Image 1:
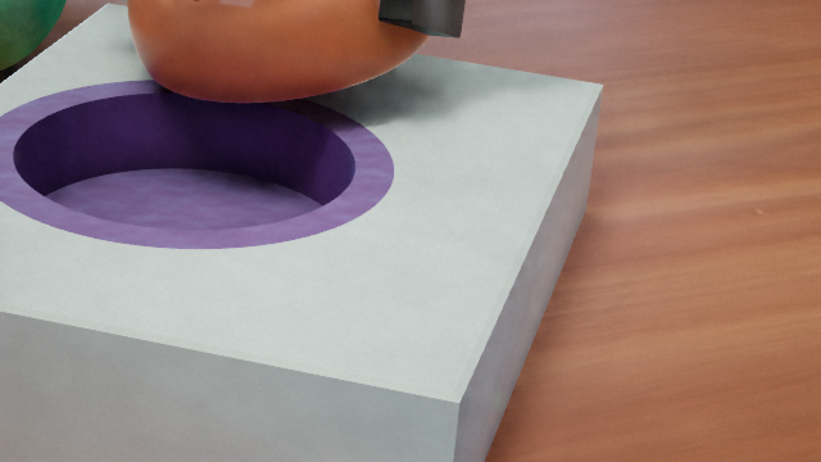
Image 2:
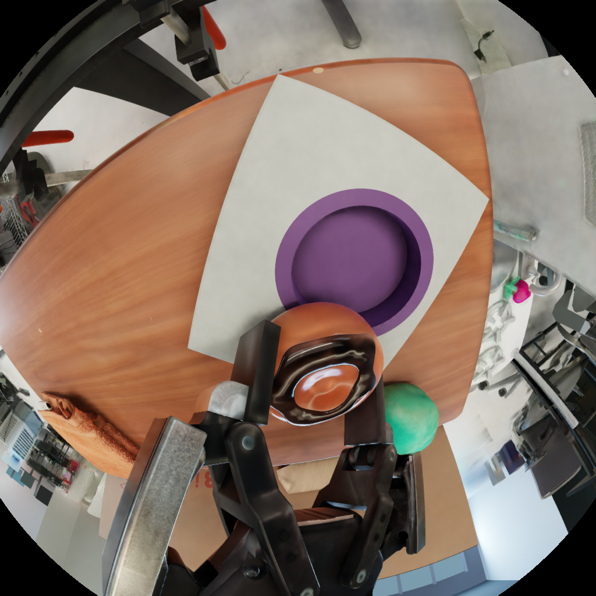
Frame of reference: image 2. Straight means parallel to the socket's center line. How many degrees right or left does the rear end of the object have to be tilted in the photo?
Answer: 11° left.

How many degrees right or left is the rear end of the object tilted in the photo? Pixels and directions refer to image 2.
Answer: 11° right.

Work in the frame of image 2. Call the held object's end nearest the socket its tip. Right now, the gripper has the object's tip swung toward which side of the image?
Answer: Left

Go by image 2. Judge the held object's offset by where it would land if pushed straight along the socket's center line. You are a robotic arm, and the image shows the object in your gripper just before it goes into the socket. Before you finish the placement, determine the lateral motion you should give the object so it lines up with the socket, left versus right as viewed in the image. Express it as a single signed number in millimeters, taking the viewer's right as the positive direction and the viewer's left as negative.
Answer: +33 mm

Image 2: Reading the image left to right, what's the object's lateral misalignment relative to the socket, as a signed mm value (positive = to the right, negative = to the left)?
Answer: -33 mm

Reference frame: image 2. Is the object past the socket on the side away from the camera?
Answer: Yes
